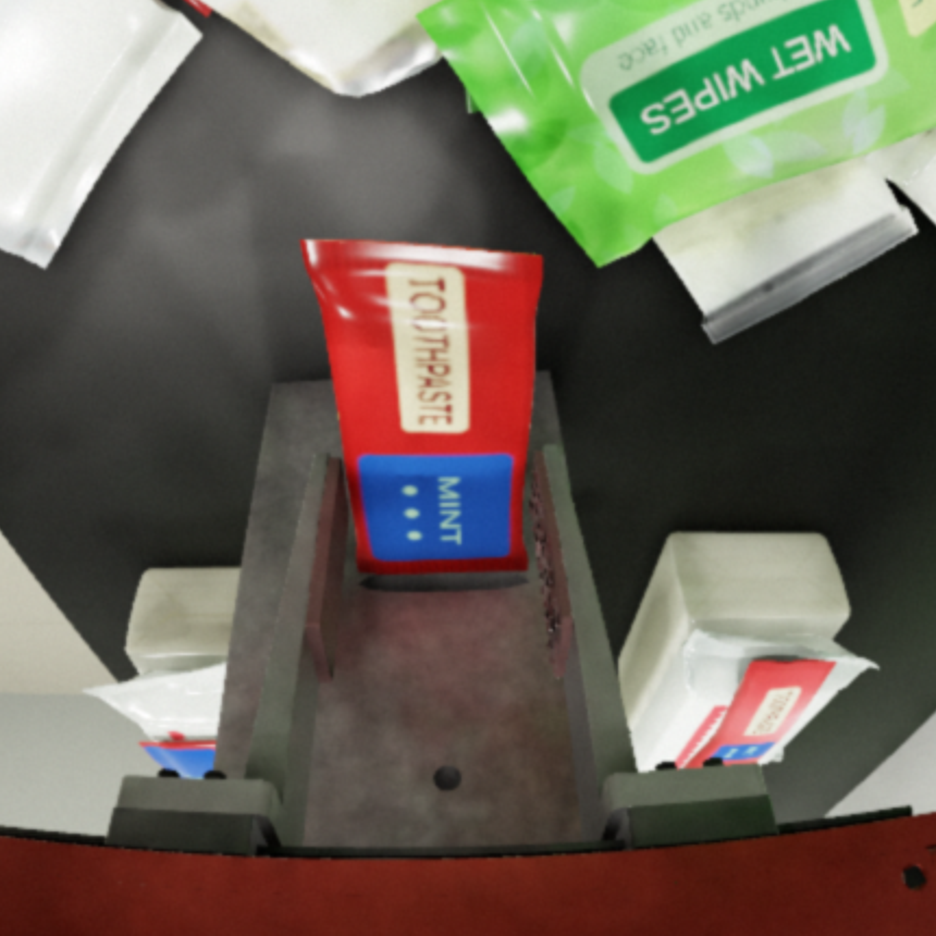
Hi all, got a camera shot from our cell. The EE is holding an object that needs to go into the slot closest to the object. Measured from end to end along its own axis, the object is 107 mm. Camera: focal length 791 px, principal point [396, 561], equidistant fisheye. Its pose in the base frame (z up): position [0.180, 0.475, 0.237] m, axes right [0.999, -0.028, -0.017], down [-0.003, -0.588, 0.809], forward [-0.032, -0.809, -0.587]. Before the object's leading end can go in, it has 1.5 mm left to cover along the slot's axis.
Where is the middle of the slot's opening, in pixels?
[443, 582]
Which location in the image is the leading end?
[443, 572]
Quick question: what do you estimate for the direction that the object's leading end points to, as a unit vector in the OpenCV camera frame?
[0.09, 0.59, 0.80]
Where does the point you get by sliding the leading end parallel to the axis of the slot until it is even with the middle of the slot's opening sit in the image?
[443, 575]
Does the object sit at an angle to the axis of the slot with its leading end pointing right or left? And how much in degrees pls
Right, 1 degree
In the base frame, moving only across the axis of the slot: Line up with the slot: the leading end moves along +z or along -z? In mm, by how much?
+z, 2 mm
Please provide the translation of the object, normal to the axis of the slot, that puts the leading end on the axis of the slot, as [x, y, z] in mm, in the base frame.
[0.1, 0.0, 2.4]
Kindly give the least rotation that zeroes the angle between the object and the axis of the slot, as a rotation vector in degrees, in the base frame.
[0, 0, -1]
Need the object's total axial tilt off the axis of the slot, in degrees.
1 degree
